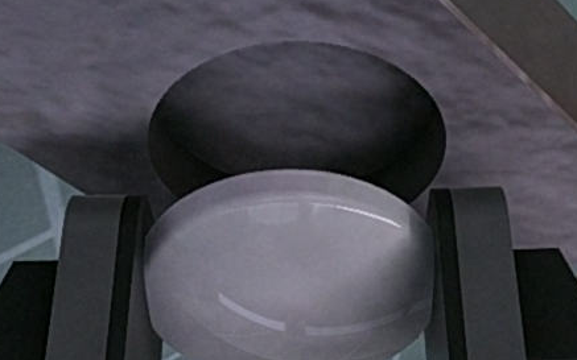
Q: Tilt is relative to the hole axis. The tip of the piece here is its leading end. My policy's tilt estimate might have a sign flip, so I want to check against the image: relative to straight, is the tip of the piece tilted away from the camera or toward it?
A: The tip is tilted away from the camera.
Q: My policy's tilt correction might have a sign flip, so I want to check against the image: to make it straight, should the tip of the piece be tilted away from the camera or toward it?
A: The tip should be tilted toward the camera.
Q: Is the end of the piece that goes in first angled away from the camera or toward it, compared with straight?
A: away
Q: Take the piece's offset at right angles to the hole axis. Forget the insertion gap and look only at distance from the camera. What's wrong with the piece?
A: Too far from the camera.
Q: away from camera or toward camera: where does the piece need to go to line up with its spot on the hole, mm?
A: toward camera, 6 mm
